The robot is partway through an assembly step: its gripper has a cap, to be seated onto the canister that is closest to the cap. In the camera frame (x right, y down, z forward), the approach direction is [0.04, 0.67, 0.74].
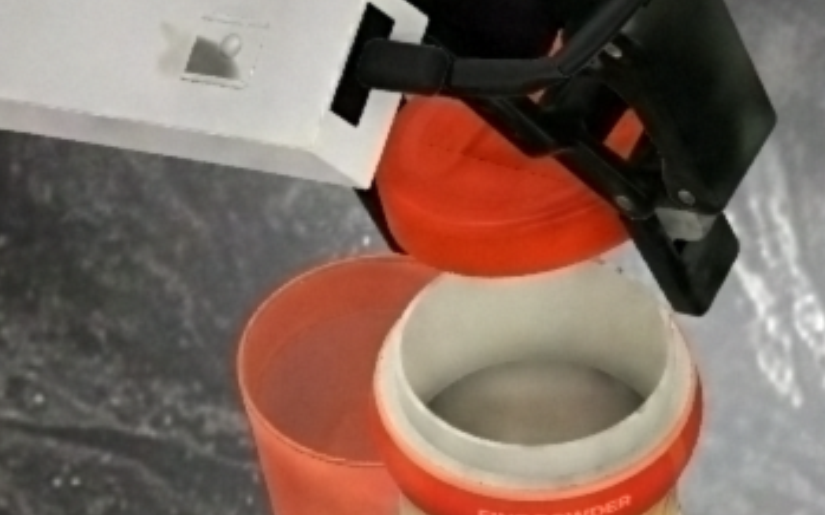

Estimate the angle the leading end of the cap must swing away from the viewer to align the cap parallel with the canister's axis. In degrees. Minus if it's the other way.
9

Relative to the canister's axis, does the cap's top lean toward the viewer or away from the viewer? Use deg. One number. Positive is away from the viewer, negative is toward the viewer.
9

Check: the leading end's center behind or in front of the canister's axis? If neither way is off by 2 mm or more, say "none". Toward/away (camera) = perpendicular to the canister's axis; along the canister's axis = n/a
Behind

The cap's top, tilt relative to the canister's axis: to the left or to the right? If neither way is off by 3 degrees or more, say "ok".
Left

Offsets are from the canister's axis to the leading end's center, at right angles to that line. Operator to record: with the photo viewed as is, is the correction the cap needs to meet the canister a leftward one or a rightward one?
Leftward
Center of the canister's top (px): [534, 346]
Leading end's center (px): [544, 174]
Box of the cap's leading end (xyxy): [387, 73, 704, 280]
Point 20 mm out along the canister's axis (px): [532, 285]
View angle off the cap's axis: 55 degrees
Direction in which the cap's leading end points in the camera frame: [0.26, 0.74, 0.61]
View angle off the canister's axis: 44 degrees
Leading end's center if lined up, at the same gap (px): [530, 247]
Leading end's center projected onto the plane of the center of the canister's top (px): [547, 273]
